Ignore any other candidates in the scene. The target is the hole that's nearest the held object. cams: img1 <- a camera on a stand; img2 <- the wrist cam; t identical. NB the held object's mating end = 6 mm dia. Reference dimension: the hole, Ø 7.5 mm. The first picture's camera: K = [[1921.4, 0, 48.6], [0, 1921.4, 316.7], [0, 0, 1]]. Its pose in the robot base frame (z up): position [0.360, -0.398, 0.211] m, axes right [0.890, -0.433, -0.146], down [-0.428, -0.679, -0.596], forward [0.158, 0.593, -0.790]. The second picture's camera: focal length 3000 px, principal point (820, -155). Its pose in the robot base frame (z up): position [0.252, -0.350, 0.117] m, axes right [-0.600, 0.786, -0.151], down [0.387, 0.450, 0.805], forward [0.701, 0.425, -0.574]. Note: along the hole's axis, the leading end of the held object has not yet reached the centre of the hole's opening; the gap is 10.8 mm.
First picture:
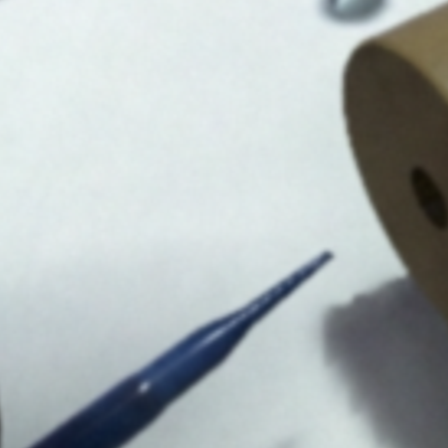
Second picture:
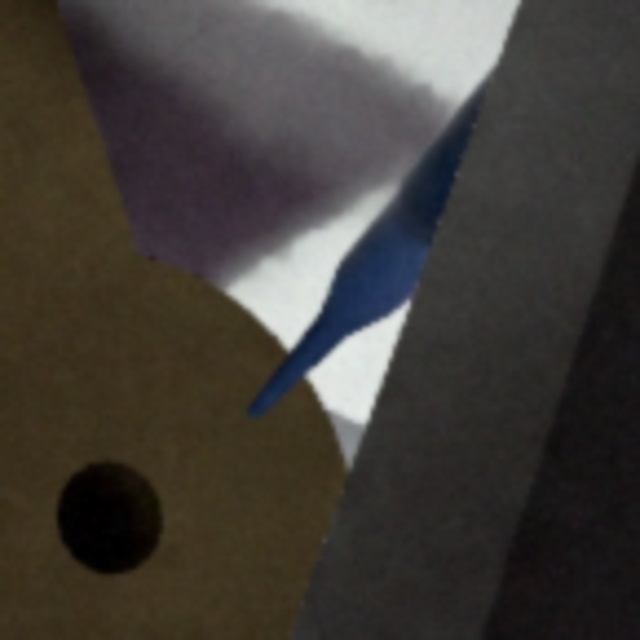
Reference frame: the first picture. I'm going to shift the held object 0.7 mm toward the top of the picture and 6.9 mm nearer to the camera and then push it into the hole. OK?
No. Tilt the held object's rear end 11° toward the top of the picture and 7° nearer to the camera, pivoting on its leading end. Then make that move, and slide it straight in.
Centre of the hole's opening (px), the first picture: (429, 198)
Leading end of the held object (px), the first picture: (330, 253)
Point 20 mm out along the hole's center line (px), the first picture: (271, 275)
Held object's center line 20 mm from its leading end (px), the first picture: (189, 361)
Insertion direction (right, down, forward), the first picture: [0.89, -0.43, 0.16]
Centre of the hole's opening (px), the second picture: (110, 517)
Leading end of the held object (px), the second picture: (254, 412)
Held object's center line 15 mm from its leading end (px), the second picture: (356, 298)
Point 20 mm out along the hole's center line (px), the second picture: (251, 443)
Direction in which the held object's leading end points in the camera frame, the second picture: [-0.54, 0.59, 0.60]
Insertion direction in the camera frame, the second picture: [-0.60, 0.39, 0.70]
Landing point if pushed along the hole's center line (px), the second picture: (180, 452)
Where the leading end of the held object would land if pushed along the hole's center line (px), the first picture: (412, 213)
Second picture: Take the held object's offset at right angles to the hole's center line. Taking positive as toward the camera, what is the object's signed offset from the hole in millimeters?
-6.7 mm
